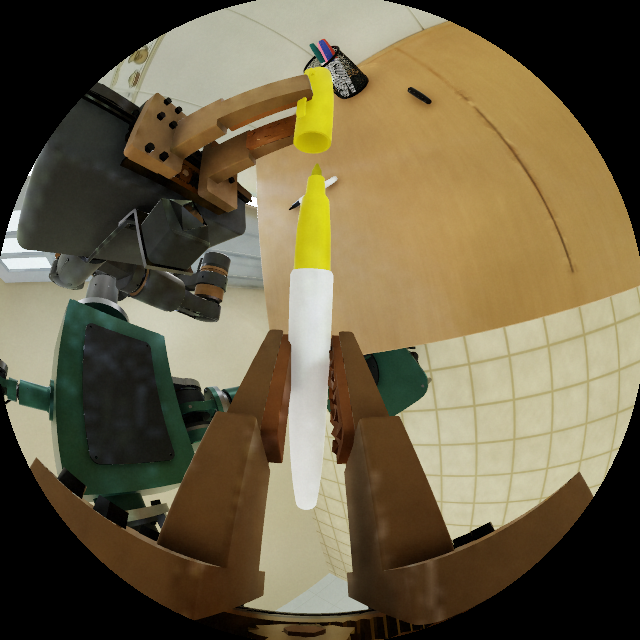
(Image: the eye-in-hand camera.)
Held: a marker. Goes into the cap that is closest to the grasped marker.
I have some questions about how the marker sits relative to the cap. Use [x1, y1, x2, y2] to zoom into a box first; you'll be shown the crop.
[260, 70, 420, 230]
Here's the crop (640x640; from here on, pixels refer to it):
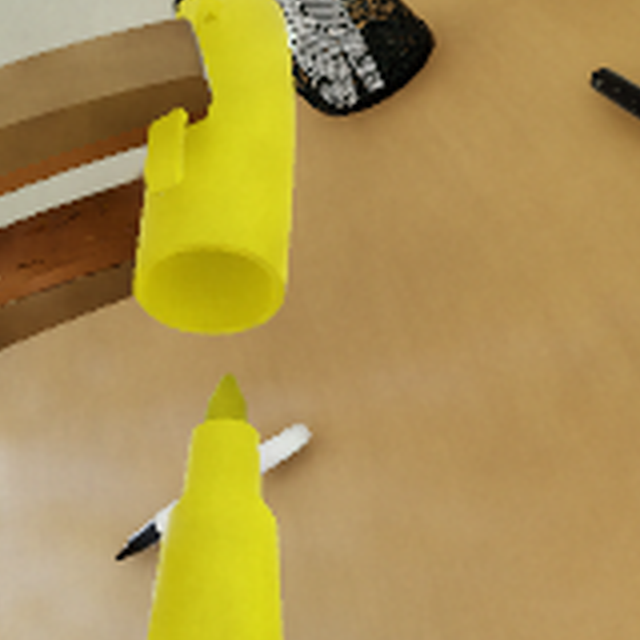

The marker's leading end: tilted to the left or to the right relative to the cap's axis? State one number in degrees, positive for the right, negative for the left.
-0.9

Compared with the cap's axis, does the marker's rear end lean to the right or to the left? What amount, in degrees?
0.9° right

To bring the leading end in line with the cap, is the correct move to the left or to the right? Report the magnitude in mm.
2.2 mm left

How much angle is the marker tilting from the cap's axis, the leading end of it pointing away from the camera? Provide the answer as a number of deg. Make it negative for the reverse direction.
-1.3

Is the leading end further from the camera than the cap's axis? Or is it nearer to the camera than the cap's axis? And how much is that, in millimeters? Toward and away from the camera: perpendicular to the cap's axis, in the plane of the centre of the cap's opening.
2.4 mm nearer

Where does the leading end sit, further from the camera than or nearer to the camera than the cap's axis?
nearer

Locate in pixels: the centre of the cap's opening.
(209,290)

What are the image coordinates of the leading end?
(228,377)

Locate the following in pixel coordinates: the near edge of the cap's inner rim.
(212,248)

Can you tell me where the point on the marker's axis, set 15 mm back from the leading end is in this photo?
(220,534)

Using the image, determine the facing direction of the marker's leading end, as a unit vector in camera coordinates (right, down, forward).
[0.04, -1.00, -0.07]

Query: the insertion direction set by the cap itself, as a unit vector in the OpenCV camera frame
[0.05, -1.00, -0.04]

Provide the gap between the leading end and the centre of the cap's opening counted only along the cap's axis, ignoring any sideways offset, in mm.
12.1

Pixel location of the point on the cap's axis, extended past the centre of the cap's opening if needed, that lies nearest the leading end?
(199,391)

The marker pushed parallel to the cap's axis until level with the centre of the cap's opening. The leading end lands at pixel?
(236,275)
